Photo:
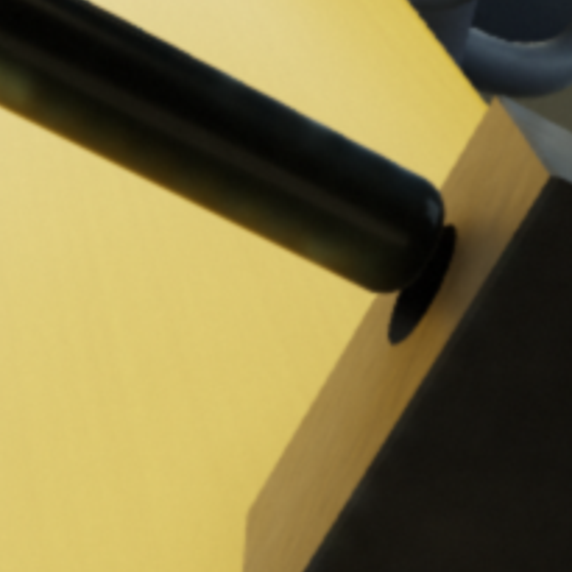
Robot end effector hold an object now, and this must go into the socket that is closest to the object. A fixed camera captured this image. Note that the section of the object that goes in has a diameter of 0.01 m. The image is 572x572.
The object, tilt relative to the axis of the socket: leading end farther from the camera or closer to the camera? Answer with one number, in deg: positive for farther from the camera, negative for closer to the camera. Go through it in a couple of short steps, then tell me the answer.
If it were straight, the object would be seen about 76° from end-on
It's seen about 75° from end-on
Its back end leans 76 - 75 = 1° closer to the camera, so its leading end points farther from the camera
Answer: +1
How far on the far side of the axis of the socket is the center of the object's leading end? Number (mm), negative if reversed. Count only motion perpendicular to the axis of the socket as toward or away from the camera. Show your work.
Leading end at [426, 250], socket at [421, 284]
Gap along the axis ≈ 1.4 mm
Pushed straight in, it lands at [441, 258]
Its miss has a component of 6.4 px closer to the camera
Scale that way ≈ 3.25 px/mm
Offset = 6.4 / 3.25 = 2.0 mm
Answer: -2.0
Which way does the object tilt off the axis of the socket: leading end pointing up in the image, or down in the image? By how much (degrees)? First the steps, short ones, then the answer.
Leading end at [426, 250]
30 mm back along its center line: [79, 71]
If it were straight, that would be at [79, 72]
The difference has a component of 0.5 px up in the image
At about 13.45 px/mm, that's 0.5 / 13.45 = 0.0 mm
Its back end leans asin(0.0 / 30) = 0° that way
Answer: 0°
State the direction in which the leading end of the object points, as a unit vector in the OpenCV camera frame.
[0.88, 0.44, 0.20]
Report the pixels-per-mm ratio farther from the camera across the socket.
3.2
